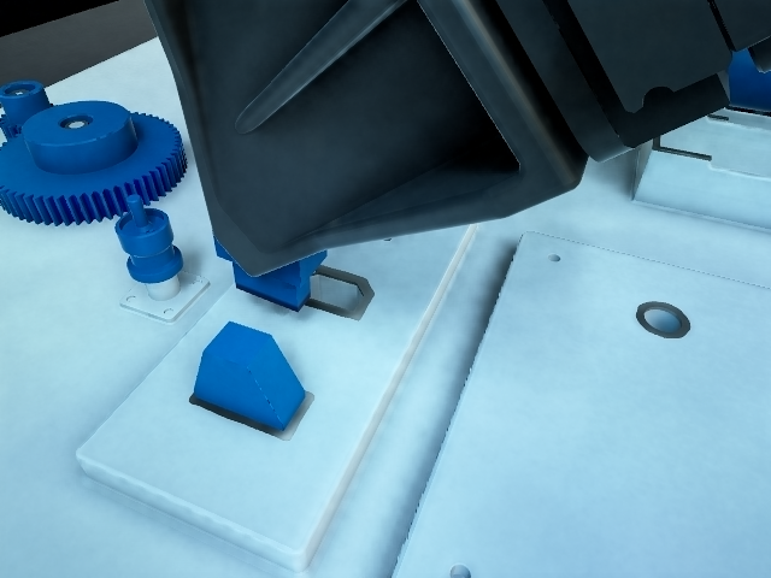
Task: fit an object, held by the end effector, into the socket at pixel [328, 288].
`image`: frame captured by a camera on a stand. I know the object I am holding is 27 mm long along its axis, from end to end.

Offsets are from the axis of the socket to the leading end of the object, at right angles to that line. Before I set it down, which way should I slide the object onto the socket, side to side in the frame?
Right

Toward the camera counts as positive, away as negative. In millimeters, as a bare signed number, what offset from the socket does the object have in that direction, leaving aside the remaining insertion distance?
7.7

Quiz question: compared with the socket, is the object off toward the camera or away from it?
Toward it

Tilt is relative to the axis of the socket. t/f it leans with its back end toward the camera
true

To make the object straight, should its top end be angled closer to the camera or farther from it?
It should be angled farther from the camera.

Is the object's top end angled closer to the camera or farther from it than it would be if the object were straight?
It's angled closer to the camera.

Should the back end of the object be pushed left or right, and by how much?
Left, 3°

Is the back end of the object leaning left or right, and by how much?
Right, 3°

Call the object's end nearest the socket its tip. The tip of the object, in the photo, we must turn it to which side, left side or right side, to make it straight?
right
